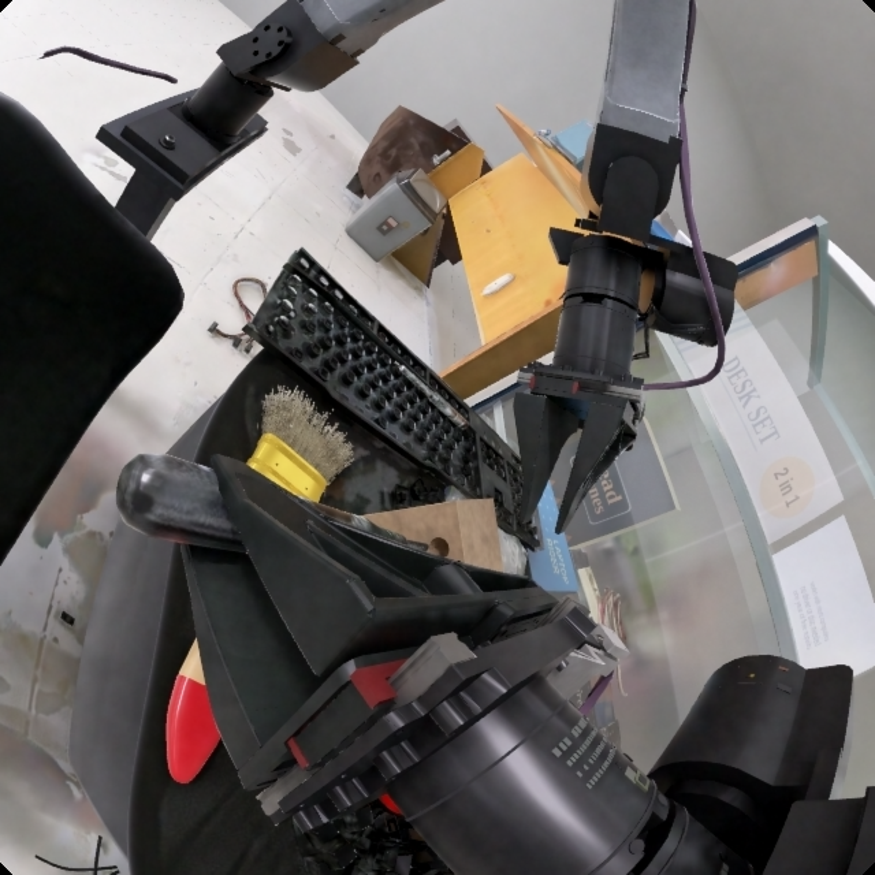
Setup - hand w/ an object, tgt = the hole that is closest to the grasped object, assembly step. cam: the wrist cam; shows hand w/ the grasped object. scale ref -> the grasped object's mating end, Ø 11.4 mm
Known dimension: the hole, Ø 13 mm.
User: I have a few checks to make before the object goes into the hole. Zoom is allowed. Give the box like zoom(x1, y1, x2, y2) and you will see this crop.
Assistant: zoom(370, 480, 510, 620)
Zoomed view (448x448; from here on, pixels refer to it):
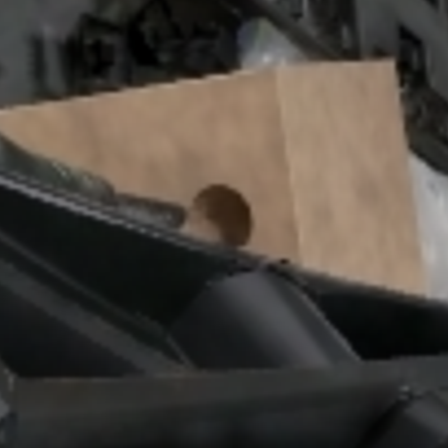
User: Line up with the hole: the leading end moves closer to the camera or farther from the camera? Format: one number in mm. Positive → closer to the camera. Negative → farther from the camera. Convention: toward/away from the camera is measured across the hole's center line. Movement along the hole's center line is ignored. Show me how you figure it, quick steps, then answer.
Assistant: Leading end at [176, 216], hole at [220, 221]
Gap along the axis ≈ 12.0 mm
Pushed straight in, it lands at [215, 208]
Its miss has a component of 1.7 px farther from the camera
Scale that way ≈ 4.93 px/mm
Offset = 1.7 / 4.93 = 0.3 mm
=> +0.3
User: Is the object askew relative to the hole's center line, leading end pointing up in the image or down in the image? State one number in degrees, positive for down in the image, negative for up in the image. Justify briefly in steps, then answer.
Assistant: Leading end at [176, 216]
10 mm back along its center line: [141, 211]
If it were straight, that would be at [141, 223]
The difference has a component of 11.3 px up in the image
At about 6.3 px/mm, that's 11.3 / 6.3 = 1.8 mm
Its back end leans asin(1.8 / 10) = 10° that way, so its leading end points down in the image
=> +10
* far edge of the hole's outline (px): [189, 227]
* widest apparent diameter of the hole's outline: 74 px
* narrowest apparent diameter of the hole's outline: 63 px
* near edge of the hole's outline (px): [252, 214]
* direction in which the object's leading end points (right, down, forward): [0.52, 0.29, 0.80]
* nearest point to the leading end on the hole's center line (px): [181, 229]
